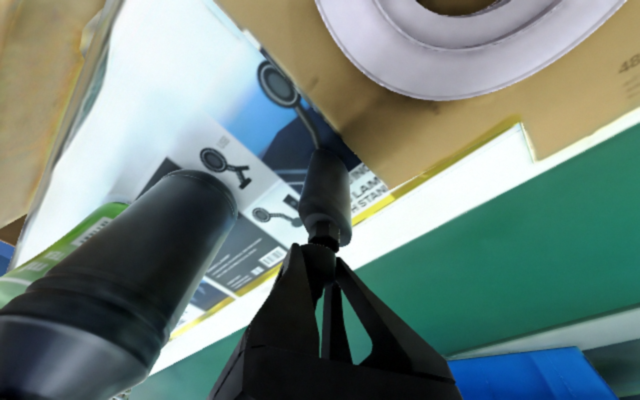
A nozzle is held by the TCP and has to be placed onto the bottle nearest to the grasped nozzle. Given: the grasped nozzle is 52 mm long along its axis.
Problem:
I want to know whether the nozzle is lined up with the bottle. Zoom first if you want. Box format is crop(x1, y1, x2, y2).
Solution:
crop(260, 200, 370, 310)
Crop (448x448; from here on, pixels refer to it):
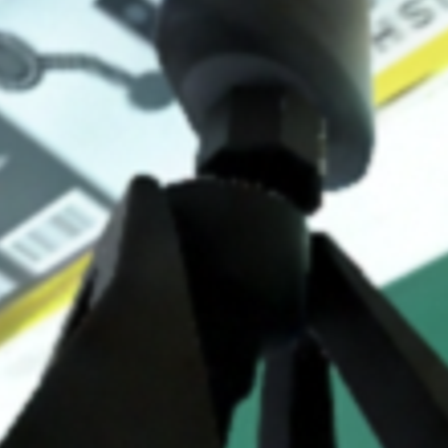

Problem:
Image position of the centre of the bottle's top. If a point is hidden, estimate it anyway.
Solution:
(258, 189)

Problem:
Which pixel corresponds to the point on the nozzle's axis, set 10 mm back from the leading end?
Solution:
(213, 286)

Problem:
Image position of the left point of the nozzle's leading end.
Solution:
(134, 212)

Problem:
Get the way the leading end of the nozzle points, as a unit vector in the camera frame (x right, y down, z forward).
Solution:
[0.10, -0.75, 0.65]

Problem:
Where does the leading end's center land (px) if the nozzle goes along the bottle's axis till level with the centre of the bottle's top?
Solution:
(227, 181)

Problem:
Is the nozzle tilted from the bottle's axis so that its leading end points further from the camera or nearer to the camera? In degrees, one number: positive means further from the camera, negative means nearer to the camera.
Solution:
-14

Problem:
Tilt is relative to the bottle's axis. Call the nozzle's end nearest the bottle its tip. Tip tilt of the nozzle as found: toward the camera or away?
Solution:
As found, the tip is tilted 14° toward the camera.

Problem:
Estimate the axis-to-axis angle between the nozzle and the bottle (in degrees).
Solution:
14
